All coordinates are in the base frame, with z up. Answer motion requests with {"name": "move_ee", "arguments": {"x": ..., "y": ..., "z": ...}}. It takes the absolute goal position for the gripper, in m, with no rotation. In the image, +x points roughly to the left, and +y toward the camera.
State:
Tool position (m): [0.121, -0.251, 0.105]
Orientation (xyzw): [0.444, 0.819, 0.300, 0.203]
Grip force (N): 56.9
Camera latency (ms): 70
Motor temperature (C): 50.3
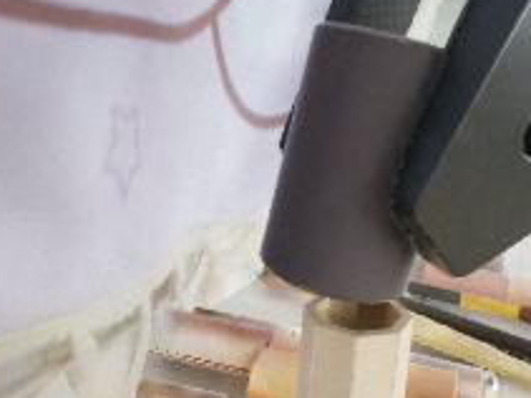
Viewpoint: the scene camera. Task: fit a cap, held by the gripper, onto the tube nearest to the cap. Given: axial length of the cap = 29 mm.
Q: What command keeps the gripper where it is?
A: {"name": "move_ee", "arguments": {"x": 0.121, "y": -0.251, "z": 0.105}}
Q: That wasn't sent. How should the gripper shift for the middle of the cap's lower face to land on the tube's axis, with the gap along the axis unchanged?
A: {"name": "move_ee", "arguments": {"x": 0.117, "y": -0.254, "z": 0.105}}
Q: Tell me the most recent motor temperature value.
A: 50.3 C
